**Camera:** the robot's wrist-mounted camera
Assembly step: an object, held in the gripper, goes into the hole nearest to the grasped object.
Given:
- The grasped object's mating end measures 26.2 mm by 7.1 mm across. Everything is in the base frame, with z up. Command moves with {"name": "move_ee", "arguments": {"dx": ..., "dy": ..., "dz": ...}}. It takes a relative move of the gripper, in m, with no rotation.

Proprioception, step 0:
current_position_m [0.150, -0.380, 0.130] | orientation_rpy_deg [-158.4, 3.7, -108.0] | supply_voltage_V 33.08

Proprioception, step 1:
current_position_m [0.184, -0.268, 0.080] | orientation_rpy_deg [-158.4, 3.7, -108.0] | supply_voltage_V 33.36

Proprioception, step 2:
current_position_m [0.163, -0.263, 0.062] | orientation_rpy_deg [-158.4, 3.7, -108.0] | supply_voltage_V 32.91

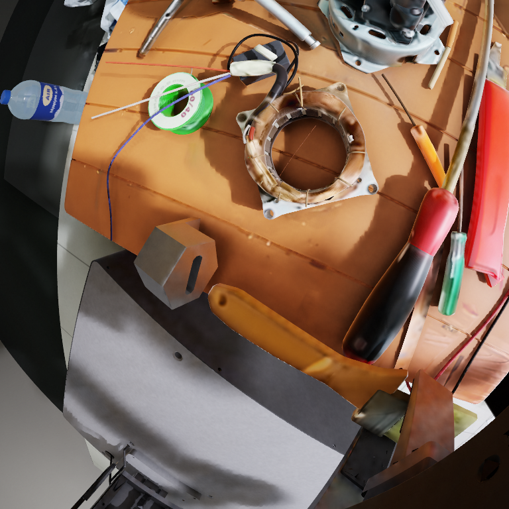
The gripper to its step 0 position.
{"name": "move_ee", "arguments": {"dx": -0.013, "dy": -0.117, "dz": 0.068}}
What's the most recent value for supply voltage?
32.91 V
